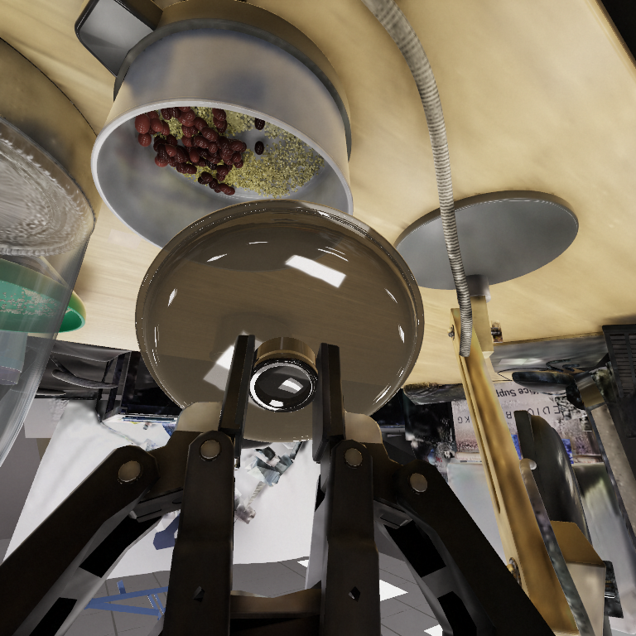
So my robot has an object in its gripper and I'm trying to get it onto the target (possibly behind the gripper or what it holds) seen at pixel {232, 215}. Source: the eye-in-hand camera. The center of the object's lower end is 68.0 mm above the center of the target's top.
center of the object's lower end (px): (284, 342)
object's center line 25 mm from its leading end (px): (283, 380)
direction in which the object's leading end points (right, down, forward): [-0.07, -0.51, 0.86]
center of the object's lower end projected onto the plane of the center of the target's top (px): (291, 213)
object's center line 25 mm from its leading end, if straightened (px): (281, 400)

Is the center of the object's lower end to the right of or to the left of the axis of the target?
right

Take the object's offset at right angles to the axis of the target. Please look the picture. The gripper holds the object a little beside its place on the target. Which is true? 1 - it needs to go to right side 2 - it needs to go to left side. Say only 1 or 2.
2

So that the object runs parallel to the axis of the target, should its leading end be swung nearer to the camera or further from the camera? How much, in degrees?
nearer, 39°

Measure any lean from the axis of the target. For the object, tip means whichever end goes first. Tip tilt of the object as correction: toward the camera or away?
As correction, the tip should be tilted 39° toward the camera.

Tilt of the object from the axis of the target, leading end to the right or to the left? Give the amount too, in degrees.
right, 3°

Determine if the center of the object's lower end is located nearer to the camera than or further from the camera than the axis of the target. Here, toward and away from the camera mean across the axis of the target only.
nearer
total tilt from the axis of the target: 39°
